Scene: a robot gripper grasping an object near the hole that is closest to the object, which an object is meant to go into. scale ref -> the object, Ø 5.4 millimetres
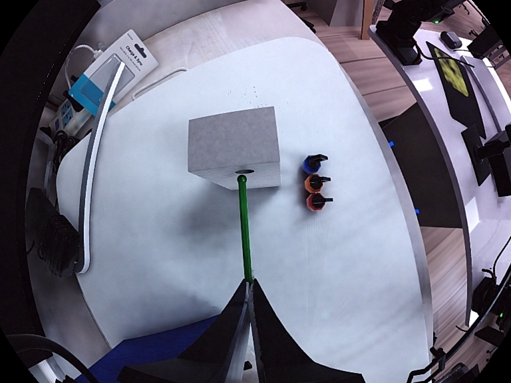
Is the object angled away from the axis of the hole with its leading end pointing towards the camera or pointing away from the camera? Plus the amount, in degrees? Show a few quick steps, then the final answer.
Leading end at [241, 174]
50 mm back along its center line: [247, 265]
If it were straight, that would be at [248, 265]
The difference has a component of 0.2 px towards the camera
At about 0.46 px/mm, that's 0.2 / 0.46 = 0.4 mm
Its rear end leans asin(0.4 / 50) = 0° that way
=> 0 degrees

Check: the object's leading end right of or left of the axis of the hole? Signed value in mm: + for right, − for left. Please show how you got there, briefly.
Leading end at [241, 174], hole at [244, 171]
Gap along the axis ≈ 2.3 mm
Pushed straight in, it lands at [241, 170]
Its miss has a component of 3.2 px left
Scale that way ≈ 1.78 px/mm
Offset = 3.2 / 1.78 = 1.8 mm
=> -1.8

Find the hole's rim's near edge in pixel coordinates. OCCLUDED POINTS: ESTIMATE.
[244, 169]

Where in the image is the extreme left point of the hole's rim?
[235, 172]

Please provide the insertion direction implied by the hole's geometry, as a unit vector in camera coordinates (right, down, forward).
[-0.07, -0.99, 0.11]

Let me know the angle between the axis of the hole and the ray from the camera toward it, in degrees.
78 degrees

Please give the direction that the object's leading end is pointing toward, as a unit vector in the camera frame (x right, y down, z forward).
[-0.06, -0.99, 0.12]
